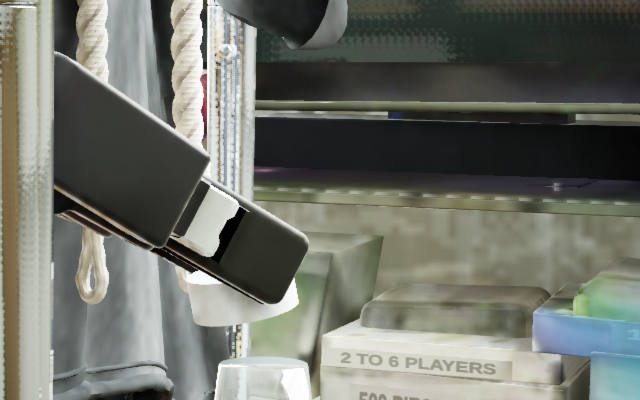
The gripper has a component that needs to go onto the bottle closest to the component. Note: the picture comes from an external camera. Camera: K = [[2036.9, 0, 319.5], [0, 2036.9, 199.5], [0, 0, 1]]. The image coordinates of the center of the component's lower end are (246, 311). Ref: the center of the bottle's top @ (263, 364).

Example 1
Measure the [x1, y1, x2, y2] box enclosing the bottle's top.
[218, 356, 308, 372]

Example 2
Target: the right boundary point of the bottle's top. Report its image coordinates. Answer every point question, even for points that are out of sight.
(308, 364)

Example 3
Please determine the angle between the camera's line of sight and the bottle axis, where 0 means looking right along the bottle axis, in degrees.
79.9°

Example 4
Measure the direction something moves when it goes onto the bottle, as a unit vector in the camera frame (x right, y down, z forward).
[-0.01, 1.00, 0.10]

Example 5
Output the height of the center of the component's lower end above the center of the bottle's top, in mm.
15.3 mm

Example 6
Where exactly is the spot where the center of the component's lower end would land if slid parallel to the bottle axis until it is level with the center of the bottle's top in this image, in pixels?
(246, 365)

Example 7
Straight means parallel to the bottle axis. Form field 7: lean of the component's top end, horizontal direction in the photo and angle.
Left, 10.7°

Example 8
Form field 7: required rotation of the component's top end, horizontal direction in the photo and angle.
Right, 10.7°

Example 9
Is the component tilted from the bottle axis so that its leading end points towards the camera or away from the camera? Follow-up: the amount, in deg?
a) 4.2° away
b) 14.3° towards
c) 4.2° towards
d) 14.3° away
a

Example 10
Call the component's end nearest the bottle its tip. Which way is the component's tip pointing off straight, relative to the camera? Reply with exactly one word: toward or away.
away

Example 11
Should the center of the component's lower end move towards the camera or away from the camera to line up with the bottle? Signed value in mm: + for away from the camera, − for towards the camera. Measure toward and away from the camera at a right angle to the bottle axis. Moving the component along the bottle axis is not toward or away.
2.1
